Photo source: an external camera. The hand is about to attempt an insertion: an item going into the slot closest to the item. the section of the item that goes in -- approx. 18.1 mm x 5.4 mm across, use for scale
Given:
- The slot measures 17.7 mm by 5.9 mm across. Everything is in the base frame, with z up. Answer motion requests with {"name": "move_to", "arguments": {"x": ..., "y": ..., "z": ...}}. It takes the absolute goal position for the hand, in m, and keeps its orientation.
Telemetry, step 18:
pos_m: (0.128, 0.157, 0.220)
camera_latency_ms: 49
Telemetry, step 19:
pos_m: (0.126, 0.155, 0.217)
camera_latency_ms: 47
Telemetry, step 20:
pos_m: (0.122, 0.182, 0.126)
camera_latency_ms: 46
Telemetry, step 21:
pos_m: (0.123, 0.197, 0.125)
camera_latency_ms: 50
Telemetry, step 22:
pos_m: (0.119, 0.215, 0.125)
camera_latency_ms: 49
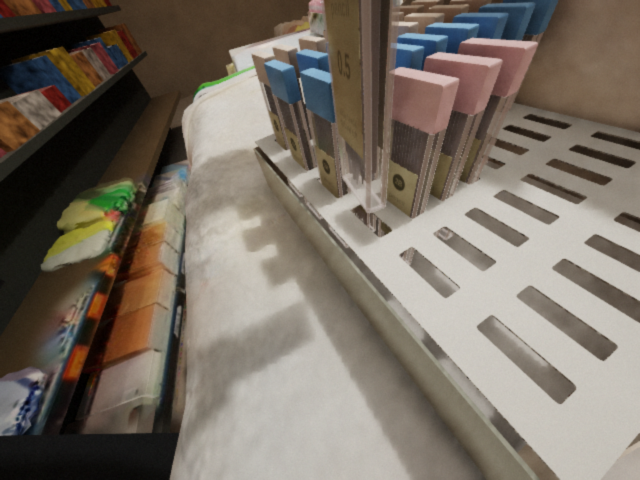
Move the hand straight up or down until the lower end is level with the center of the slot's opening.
{"name": "move_to", "arguments": {"x": 0.119, "y": 0.215, "z": 0.106}}
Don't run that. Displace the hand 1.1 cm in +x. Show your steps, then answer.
Now at (0.119, 0.215, 0.125)
Move by (0.011, 0.000, 0.000)
x: 0.119 + 0.011 = 0.130
y: 0.215 + 0.000 = 0.215
z: 0.125 + 0.000 = 0.125
Answer: {"name": "move_to", "arguments": {"x": 0.130, "y": 0.215, "z": 0.125}}
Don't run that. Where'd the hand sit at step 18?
(0.128, 0.157, 0.220)
